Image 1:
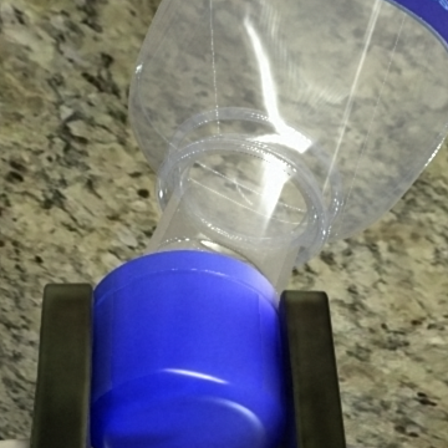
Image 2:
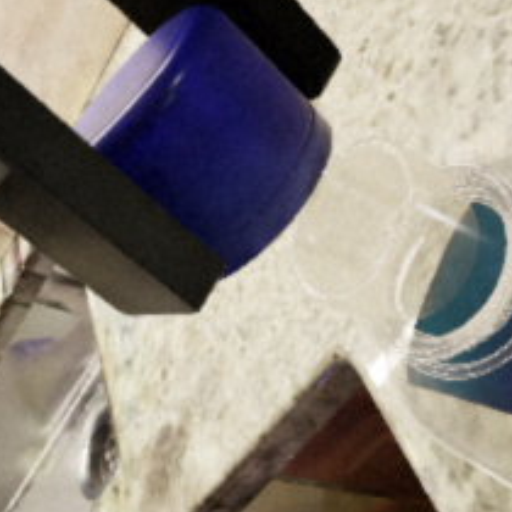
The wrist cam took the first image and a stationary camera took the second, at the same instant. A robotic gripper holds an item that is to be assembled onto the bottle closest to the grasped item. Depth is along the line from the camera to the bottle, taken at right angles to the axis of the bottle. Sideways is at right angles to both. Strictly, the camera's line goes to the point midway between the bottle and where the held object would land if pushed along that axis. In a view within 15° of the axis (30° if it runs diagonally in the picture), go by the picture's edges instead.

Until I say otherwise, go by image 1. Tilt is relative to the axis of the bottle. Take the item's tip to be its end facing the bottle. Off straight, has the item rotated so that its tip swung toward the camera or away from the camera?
Away from the camera
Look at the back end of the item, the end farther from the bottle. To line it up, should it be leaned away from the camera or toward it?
Away
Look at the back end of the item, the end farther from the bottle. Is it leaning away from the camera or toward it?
Toward it
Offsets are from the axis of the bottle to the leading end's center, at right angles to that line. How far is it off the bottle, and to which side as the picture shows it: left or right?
2.1 mm to the left
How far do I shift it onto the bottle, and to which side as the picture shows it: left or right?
2.1 mm to the right
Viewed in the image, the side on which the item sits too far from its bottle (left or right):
Left
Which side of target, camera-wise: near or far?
Near.
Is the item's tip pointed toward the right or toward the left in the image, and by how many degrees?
Toward the left, 18°
